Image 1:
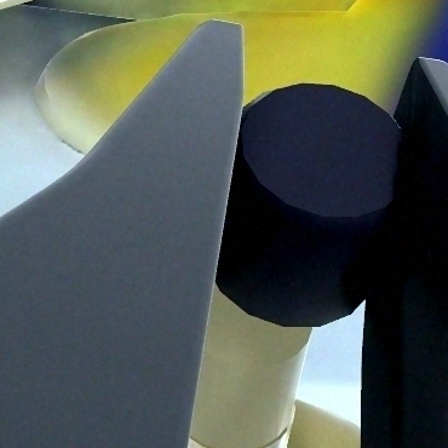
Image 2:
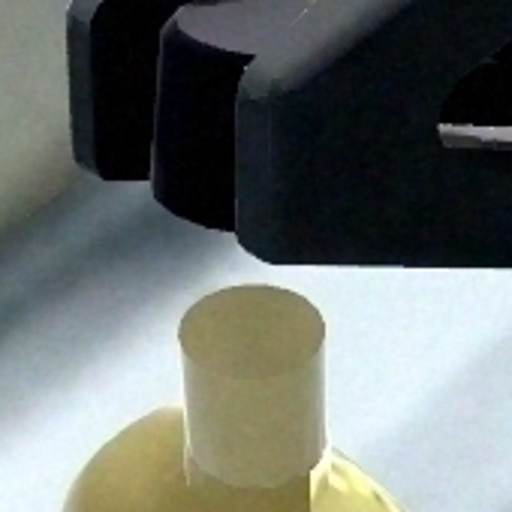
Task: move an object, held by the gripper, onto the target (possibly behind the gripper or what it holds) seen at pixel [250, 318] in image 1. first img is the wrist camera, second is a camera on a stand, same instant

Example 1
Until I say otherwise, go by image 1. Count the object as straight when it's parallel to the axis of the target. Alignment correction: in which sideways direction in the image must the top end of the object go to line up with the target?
Left

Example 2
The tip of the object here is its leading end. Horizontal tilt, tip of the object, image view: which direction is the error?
Left

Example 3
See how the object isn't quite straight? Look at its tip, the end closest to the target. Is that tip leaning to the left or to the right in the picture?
Left

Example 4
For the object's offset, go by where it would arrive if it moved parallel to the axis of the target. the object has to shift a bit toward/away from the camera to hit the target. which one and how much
away, 2 mm

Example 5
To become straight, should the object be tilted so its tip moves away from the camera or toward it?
It should be tilted so its tip moves toward the camera.

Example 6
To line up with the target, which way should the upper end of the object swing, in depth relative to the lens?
Away from the lens

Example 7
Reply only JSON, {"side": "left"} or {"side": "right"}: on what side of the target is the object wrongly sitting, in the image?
{"side": "right"}

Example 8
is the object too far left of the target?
no
